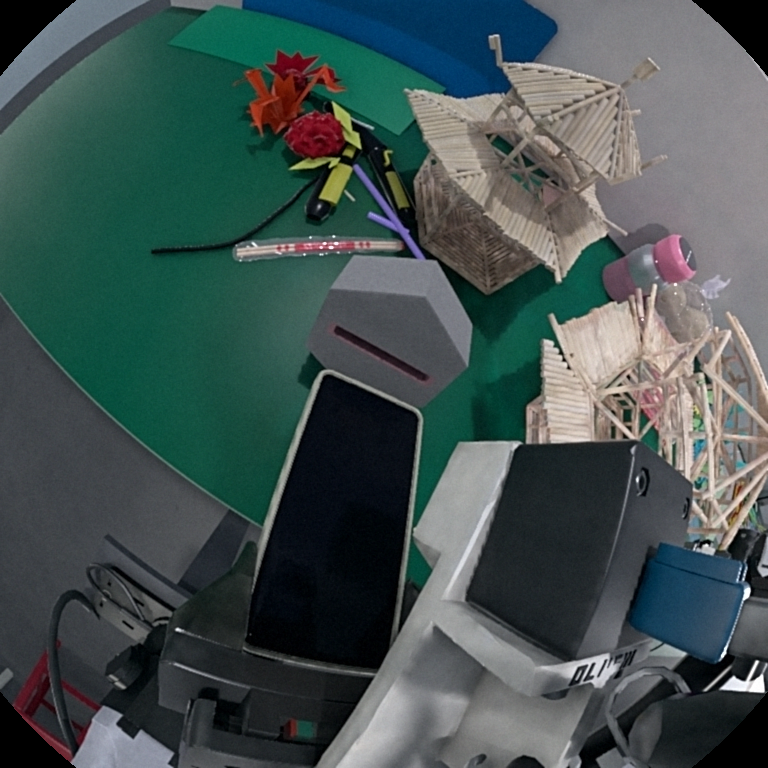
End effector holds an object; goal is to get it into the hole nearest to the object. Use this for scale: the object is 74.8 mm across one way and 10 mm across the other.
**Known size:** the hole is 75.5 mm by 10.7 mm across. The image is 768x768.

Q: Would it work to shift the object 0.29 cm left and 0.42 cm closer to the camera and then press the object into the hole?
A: Not yet. Tilt the object's tail end 6° left and 3° farther from the camera, pivoting on its leading end. Then make that move, and slide it straight in.

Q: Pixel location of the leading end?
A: (372, 392)

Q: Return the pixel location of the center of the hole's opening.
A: (381, 355)

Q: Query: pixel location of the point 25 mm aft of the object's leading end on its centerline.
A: (365, 423)

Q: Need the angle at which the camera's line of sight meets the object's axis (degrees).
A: 50

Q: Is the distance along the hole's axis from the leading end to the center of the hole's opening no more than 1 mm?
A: No

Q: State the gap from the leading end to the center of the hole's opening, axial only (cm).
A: 3.03

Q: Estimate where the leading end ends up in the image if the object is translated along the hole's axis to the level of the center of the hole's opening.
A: (384, 360)
